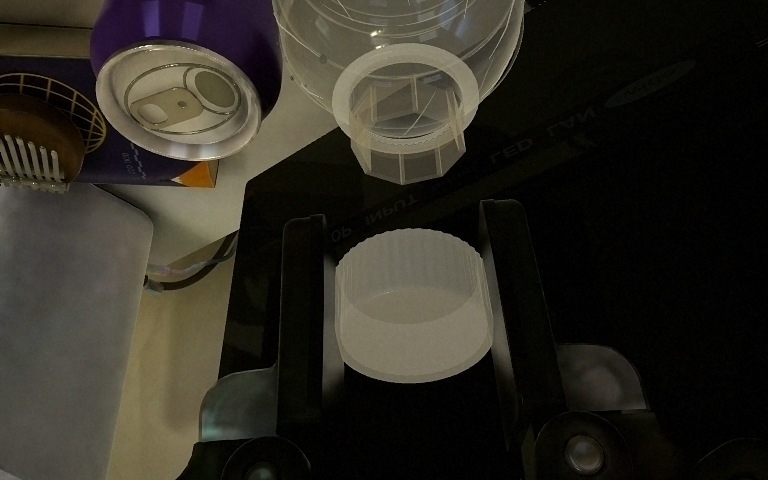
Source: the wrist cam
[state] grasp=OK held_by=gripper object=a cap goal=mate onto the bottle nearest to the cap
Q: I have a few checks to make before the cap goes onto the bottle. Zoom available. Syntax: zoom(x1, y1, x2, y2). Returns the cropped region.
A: zoom(210, 90, 600, 480)
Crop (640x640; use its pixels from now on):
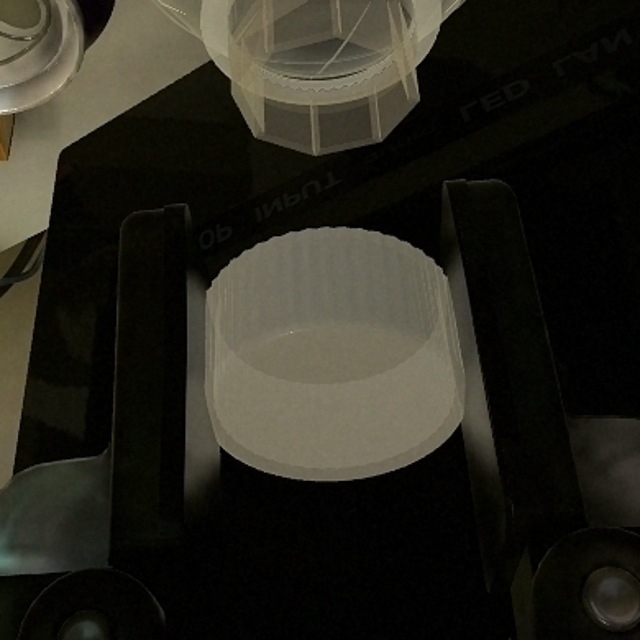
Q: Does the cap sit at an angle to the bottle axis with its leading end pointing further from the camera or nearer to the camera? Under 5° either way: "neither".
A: further
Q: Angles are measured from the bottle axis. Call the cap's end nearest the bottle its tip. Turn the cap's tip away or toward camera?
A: toward
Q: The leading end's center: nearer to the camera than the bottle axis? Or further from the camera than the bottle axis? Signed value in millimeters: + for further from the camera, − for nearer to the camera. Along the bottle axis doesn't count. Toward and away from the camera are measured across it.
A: 5.1
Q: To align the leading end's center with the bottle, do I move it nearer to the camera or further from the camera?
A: nearer
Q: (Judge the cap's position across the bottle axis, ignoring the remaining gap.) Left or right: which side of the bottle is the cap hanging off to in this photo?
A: left
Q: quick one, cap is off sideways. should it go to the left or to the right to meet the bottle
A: to the right
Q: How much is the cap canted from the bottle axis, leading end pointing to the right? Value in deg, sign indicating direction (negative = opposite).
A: -1
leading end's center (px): [328, 316]
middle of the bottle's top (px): [327, 97]
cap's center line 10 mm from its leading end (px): [333, 386]
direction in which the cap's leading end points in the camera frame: [-0.02, -0.71, 0.71]
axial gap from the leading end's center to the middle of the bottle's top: 28.7 mm
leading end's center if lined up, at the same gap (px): [340, 293]
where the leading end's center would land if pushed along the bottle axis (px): [316, 124]
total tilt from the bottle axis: 12°
